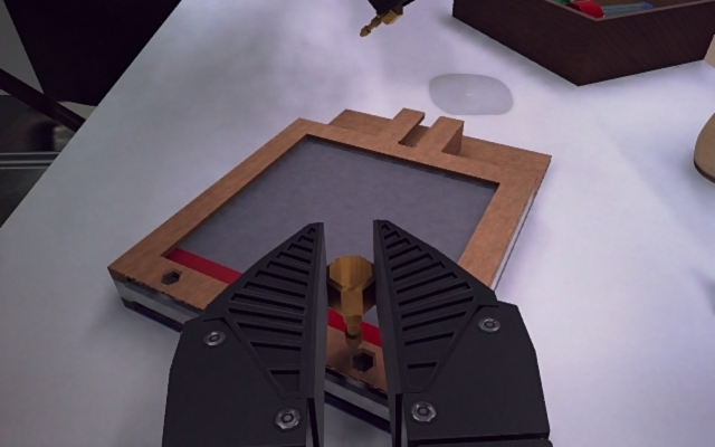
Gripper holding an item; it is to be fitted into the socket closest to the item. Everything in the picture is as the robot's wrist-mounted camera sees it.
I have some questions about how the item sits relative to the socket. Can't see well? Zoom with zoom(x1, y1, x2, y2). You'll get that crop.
zoom(290, 280, 410, 400)
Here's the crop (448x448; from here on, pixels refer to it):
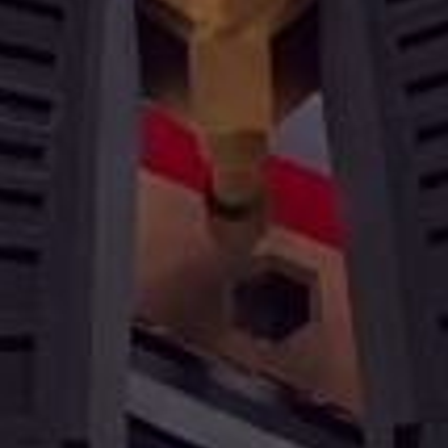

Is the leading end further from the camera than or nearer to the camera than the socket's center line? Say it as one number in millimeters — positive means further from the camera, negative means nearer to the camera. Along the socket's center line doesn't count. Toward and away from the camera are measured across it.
3.9

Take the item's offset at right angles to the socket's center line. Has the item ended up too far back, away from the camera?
Yes

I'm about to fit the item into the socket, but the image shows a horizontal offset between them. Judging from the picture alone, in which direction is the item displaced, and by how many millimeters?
Left, 2.8 mm.

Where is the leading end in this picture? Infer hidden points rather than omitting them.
(239, 248)

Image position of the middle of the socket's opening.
(271, 298)

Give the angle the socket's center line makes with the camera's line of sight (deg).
36

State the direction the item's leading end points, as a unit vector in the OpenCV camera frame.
[0.03, 0.78, 0.63]

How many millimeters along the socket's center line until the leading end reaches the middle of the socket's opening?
2.2 mm

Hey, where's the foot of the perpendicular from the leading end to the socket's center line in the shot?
(271, 283)

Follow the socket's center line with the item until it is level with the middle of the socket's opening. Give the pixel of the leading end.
(240, 263)
